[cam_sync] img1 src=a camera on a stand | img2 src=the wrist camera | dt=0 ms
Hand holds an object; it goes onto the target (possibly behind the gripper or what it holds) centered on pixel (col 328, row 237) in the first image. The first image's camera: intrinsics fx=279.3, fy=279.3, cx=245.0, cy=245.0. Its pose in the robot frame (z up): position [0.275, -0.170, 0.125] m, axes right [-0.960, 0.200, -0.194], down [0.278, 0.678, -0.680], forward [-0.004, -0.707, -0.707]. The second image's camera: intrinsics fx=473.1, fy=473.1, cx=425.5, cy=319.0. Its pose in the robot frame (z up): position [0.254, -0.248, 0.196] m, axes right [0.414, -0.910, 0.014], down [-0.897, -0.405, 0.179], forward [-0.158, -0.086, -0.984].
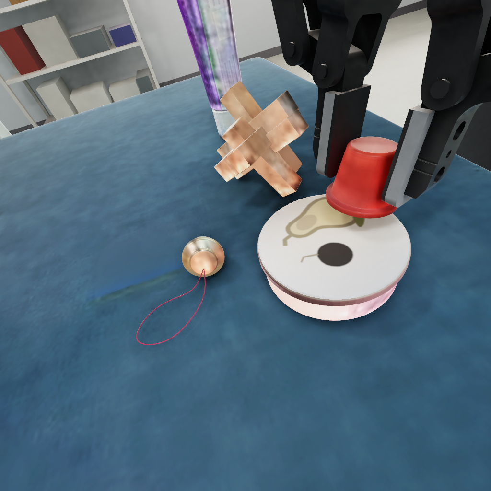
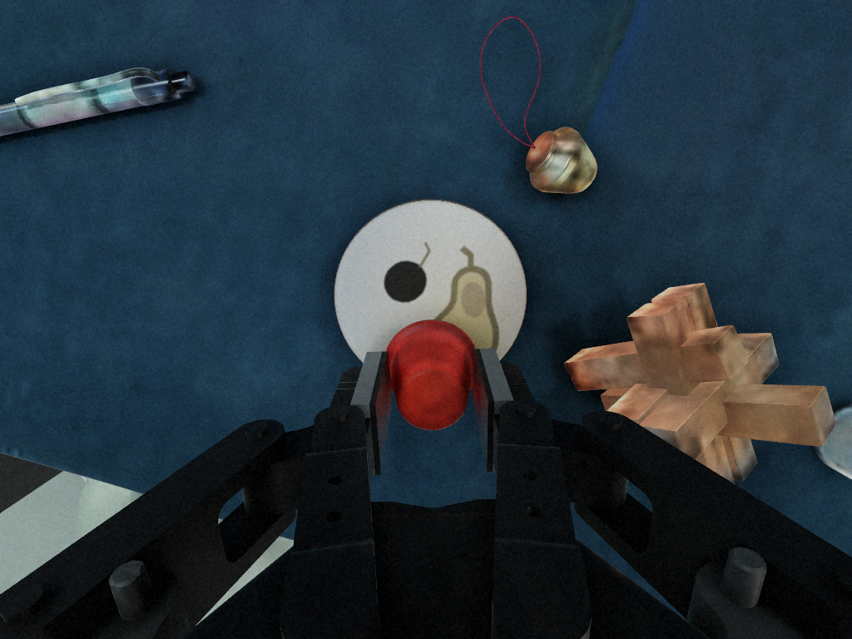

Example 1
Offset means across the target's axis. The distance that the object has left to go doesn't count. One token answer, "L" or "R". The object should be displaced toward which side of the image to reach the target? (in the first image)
L
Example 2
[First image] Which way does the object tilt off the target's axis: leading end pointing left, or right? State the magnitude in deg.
left, 6°
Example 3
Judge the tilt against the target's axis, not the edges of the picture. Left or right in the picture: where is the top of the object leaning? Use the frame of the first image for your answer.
Right
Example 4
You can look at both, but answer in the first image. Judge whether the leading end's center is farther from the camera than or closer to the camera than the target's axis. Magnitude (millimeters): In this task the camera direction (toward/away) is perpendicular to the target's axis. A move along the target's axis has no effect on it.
farther, 17.4 mm
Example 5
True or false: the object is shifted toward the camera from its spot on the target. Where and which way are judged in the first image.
False
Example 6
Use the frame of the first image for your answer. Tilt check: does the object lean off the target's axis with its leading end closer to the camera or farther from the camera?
closer
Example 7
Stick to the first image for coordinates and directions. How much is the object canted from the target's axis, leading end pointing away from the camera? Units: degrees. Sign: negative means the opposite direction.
-7
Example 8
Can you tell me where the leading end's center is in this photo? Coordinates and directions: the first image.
(360, 198)
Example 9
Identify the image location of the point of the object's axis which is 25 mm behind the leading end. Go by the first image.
(373, 148)
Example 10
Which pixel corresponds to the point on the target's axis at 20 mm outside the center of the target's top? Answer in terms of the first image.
(329, 205)
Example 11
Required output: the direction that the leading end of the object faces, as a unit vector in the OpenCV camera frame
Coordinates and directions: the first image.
[0.05, 0.75, 0.66]
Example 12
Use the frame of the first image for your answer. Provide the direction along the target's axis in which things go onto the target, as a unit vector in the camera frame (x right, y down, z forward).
[0.19, 0.68, 0.71]
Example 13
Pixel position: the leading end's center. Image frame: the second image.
(431, 363)
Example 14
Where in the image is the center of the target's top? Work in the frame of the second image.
(430, 298)
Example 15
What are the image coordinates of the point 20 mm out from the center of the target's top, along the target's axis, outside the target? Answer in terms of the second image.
(432, 307)
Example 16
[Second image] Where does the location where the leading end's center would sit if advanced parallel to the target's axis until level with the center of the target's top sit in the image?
(430, 356)
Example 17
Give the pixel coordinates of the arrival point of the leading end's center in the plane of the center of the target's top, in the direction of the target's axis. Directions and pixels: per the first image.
(358, 214)
